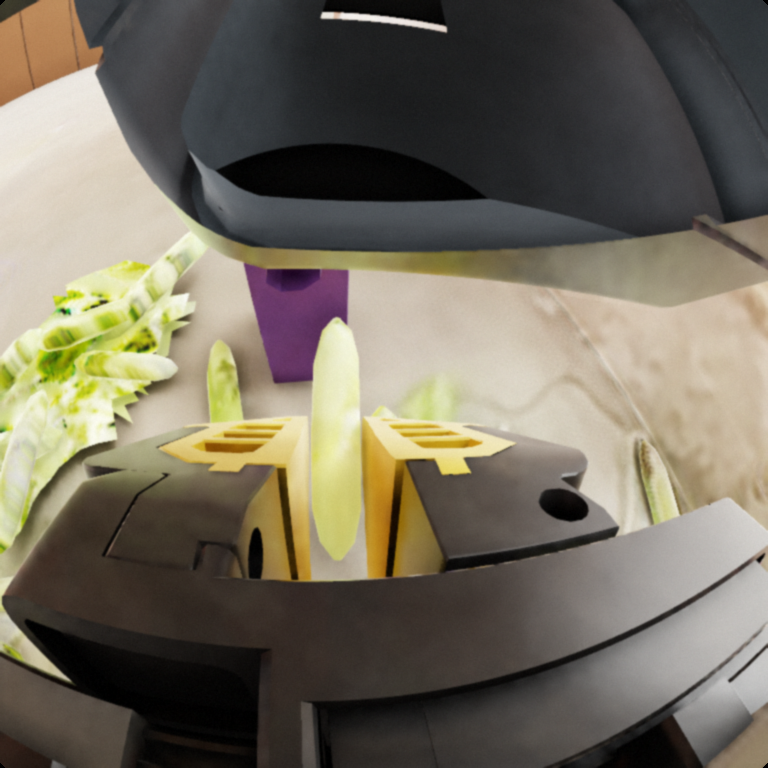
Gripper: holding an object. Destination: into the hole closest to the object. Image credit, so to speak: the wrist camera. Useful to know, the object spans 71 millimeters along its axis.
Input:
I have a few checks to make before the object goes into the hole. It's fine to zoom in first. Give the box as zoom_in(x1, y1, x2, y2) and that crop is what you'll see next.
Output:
zoom_in(170, 170, 450, 450)
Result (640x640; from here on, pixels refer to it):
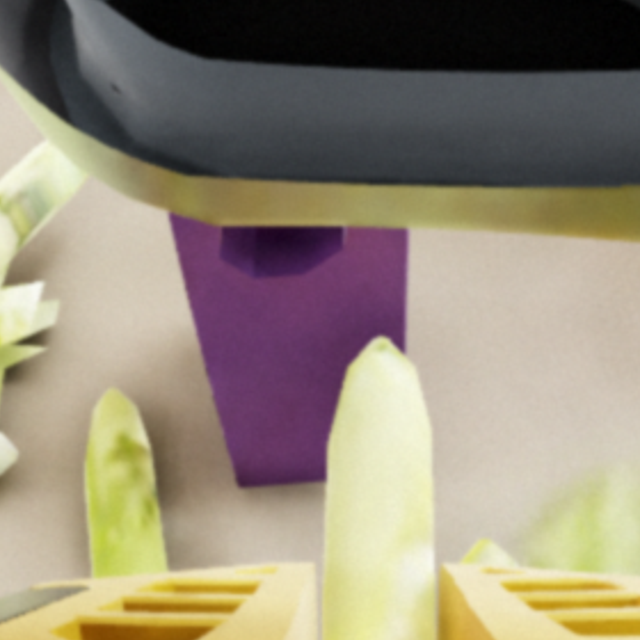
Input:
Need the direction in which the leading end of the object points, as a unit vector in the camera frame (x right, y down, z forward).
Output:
[-0.03, -0.95, 0.30]
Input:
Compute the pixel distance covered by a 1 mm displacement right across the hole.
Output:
7.7
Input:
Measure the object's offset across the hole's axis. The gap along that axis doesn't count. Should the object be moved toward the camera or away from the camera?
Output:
toward the camera
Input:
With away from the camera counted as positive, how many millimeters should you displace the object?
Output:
-13.7 mm
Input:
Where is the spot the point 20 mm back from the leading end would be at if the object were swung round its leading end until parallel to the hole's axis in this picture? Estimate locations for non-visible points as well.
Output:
(393, 461)
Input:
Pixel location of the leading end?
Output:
(380, 339)
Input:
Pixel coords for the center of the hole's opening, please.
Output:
(282, 235)
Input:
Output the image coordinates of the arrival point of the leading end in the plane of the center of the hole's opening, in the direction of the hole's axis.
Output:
(377, 302)
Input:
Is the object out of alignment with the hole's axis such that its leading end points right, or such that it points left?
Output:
right
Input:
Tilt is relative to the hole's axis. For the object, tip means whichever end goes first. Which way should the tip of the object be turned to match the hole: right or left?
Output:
Left
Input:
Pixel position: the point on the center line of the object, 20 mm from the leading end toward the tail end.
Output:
(378, 479)
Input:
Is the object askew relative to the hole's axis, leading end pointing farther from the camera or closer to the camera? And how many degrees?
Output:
14.3 degrees closer
